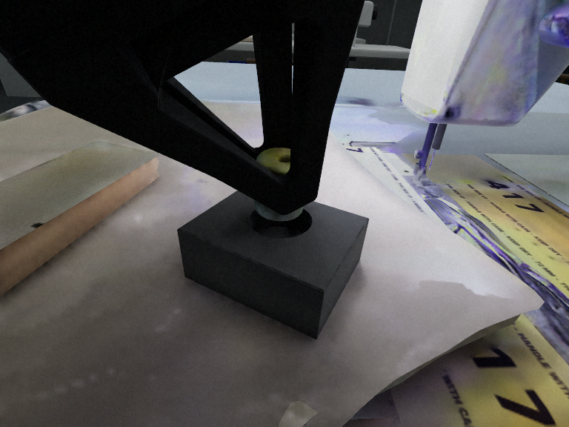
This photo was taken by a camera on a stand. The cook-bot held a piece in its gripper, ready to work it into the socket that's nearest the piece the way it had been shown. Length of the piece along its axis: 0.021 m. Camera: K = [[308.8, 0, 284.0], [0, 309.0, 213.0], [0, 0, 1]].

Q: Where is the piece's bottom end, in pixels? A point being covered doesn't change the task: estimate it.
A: (278, 205)

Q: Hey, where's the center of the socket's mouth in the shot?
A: (280, 219)

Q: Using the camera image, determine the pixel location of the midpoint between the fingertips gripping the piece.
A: (287, 192)

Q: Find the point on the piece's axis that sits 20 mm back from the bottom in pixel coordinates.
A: (284, 161)

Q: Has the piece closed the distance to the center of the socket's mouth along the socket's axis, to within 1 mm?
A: No

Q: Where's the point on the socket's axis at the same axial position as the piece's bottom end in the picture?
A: (281, 207)

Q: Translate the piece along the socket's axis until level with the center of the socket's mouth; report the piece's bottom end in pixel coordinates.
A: (278, 217)

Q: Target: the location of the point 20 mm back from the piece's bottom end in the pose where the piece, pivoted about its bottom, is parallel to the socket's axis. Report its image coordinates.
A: (280, 158)

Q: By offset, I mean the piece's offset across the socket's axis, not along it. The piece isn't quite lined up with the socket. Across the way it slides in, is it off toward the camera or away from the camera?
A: away

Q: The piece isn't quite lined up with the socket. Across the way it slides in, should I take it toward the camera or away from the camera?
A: toward

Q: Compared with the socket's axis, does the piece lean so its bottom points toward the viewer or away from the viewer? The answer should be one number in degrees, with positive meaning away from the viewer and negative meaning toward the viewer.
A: 5

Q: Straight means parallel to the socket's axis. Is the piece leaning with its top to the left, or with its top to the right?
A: Top to the right
